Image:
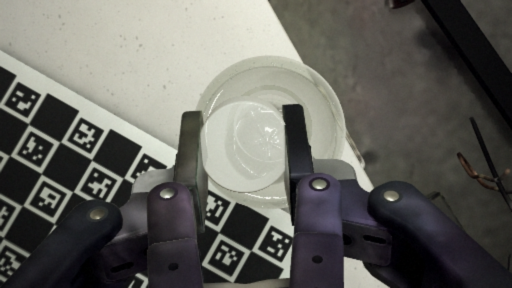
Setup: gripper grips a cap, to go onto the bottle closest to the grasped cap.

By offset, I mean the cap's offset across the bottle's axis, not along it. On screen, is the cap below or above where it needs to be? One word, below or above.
below
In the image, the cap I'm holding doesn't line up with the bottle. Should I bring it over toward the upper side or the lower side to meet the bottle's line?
upper
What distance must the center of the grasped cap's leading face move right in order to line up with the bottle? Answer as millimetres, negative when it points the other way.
8
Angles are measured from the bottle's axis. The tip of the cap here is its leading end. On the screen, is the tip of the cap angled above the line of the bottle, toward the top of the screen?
Yes
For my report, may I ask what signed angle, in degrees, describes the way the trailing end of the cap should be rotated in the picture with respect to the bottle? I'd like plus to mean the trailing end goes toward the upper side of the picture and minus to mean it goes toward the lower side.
+11°
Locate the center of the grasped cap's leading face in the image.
[245, 138]
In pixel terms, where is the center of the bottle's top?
[269, 127]
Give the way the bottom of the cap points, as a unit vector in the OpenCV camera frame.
[-0.01, -0.18, 0.98]
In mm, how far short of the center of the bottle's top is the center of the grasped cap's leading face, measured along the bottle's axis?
Can't tell exactly from nearly end-on: about 16 to 40 mm. A side view would settle it.
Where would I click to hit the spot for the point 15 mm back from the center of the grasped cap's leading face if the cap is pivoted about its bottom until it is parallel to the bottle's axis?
[243, 137]
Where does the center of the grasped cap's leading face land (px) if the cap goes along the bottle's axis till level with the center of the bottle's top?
[247, 140]
